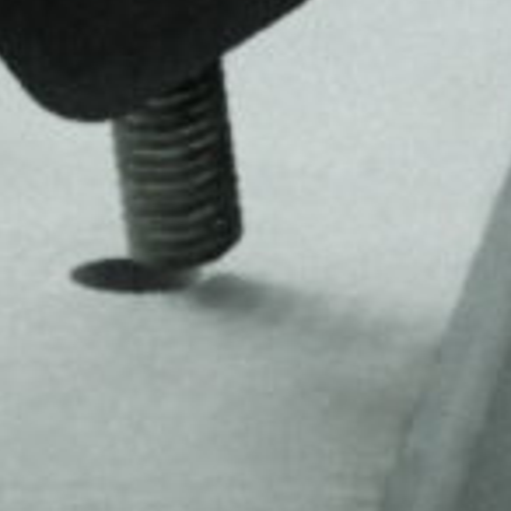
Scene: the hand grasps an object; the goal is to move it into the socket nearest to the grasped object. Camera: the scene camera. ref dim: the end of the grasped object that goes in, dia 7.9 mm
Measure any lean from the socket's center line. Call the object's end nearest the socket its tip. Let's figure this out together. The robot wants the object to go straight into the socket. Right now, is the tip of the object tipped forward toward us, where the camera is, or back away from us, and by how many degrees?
Back away from us, 15 degrees.

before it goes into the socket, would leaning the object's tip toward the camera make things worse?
no

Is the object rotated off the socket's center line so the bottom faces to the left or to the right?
Right

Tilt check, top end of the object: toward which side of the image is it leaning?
Left
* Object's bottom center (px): (185, 241)
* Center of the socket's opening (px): (138, 273)
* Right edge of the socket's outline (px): (206, 273)
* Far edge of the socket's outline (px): (138, 255)
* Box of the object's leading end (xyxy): [126, 210, 245, 272]
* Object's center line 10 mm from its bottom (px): (168, 110)
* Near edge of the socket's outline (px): (138, 292)
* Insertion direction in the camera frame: [-0.01, 0.94, 0.34]
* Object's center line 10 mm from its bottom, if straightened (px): (185, 94)
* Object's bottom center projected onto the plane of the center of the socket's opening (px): (185, 278)
